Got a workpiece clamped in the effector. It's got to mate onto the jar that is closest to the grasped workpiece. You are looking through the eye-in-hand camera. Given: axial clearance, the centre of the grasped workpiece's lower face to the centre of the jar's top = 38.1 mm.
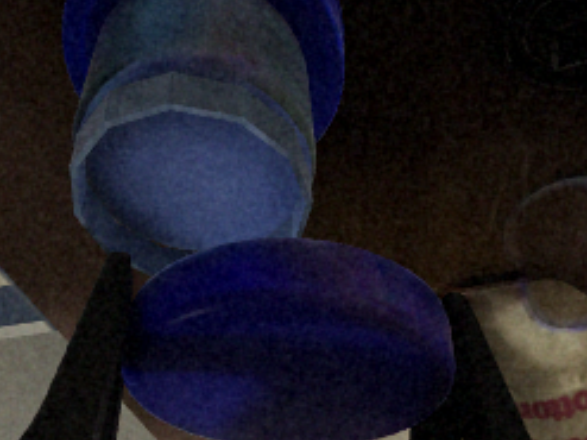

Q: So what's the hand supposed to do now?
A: Swing the workpiece's back end 3.6° toward the viewer, pivoting on its leading end. Move the workpiece 19.9 mm to the left and 6.7 mm away from the viewer. Then guide it straight on.
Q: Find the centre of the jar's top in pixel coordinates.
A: [193, 209]
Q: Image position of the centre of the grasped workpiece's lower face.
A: [287, 332]
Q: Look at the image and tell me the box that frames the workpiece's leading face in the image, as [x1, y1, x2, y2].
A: [129, 230, 441, 398]
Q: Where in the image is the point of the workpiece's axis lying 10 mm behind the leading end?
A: [287, 379]
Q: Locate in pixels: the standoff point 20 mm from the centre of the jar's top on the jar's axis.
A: [188, 277]
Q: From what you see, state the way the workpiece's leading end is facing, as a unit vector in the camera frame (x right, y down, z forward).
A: [-0.02, -0.88, 0.47]
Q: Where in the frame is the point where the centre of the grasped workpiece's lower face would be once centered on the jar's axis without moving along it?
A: [182, 349]
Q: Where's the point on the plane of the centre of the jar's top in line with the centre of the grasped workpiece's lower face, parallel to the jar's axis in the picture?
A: [283, 192]
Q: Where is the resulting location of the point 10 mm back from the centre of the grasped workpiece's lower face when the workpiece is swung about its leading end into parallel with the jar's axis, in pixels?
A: [288, 377]
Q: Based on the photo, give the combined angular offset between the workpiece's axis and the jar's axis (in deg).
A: 3.8°
